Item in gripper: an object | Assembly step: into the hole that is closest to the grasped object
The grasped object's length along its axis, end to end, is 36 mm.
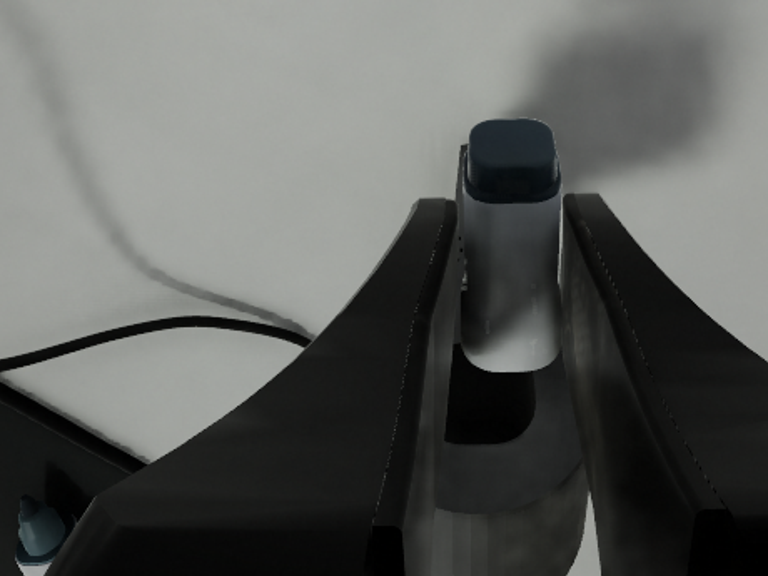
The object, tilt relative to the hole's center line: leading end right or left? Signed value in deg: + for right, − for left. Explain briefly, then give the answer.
Leading end at (510, 329)
30 mm back along its center line: (511, 175)
If it were straight, that would be at (516, 181)
The difference has a component of 4.1 px left
At about 7.25 px/mm, that's 4.1 / 7.25 = 0.6 mm
Its rear end leans asin(0.6 / 30) = 1° that way, so its leading end points right
=> 1
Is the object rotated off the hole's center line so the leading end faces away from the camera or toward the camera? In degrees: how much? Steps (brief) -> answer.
Leading end at (510, 329)
30 mm back along its center line: (511, 175)
If it were straight, that would be at (516, 181)
The difference has a component of 5.3 px away from the camera
At about 4.8 px/mm, that's 5.3 / 4.8 = 1.1 mm
Its rear end leans asin(1.1 / 30) = 2° that way, so its leading end points toward the camera
=> toward, 2°
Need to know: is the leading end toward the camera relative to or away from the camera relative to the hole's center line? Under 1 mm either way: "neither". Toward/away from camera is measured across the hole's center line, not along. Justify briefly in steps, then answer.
Leading end at (510, 329), hole at (478, 390)
Gap along the axis ≈ 14.7 mm
Pushed straight in, it lands at (508, 390)
Its miss has a component of 0.5 px away from the camera
Scale that way ≈ 5.47 px/mm
Offset = 0.5 / 5.47 = 0.1 mm
=> neither
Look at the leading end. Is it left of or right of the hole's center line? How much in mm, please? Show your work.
Leading end at (510, 329), hole at (478, 390)
Gap along the axis ≈ 14.7 mm
Pushed straight in, it lands at (508, 390)
Its miss has a component of 30.2 px right
Scale that way ≈ 6.03 px/mm
Offset = 30.2 / 6.03 = 5.0 mm
=> right, 5.0 mm
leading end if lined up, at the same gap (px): (478, 329)
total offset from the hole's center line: 5.0 mm
